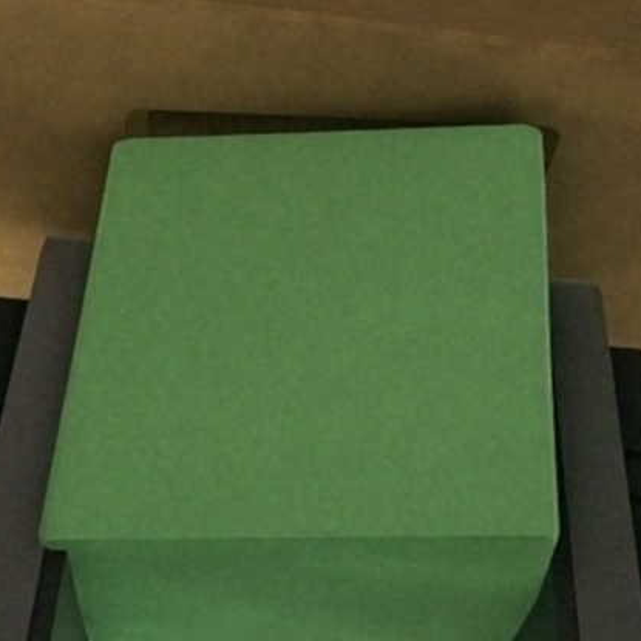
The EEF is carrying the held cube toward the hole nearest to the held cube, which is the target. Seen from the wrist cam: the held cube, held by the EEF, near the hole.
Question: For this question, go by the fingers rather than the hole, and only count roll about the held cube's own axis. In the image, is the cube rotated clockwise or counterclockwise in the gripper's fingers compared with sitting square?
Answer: counterclockwise
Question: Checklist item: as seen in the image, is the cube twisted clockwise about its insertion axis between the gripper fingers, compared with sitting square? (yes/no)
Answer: No
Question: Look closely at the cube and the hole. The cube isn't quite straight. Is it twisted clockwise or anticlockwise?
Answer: anticlockwise
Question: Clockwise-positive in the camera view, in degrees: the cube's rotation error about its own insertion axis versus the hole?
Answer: -7°
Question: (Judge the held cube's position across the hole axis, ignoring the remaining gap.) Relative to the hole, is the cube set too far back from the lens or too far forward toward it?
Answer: Too far forward toward the lens, 1.7 mm.
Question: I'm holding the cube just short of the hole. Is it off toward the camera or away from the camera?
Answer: It's off toward the camera.
